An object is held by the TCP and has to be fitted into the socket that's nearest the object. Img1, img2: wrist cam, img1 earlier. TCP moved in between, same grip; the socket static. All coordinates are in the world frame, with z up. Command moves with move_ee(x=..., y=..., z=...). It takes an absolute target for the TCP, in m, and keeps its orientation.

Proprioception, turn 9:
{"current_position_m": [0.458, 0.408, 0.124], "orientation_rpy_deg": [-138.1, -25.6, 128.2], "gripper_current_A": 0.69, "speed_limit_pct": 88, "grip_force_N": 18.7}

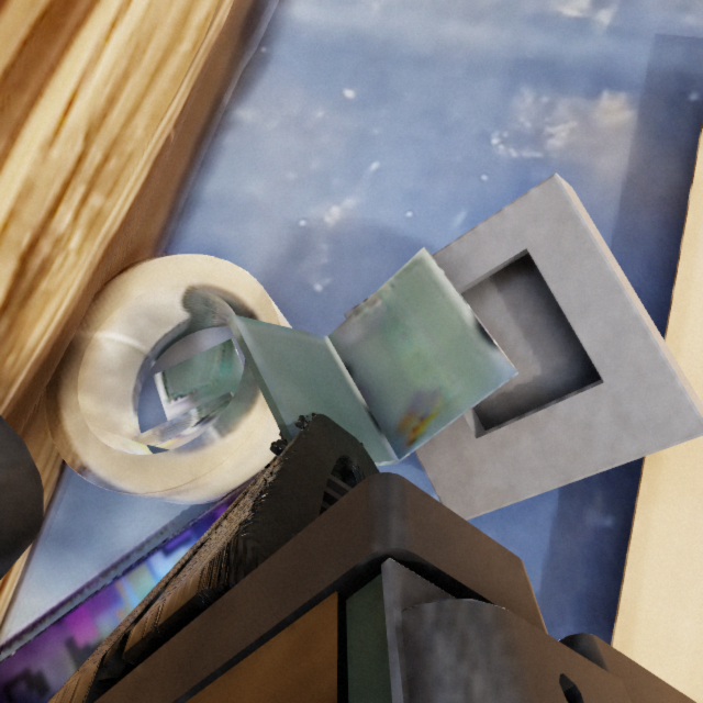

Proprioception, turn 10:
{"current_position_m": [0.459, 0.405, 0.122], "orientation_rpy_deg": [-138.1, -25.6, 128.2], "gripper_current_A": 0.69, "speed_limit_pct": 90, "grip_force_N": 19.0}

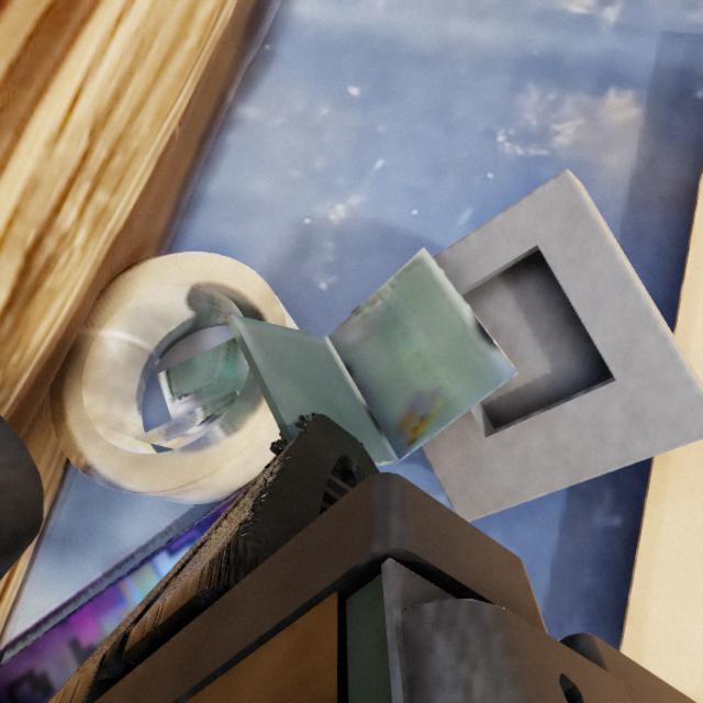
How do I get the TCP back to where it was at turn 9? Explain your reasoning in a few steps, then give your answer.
Now at [0.459, 0.405, 0.122]
Move by [-0.001, 0.003, 0.002]
x: 0.459 - 0.001 = 0.458
y: 0.405 + 0.003 = 0.408
z: 0.122 + 0.002 = 0.124
So: move_ee(x=0.458, y=0.408, z=0.124)
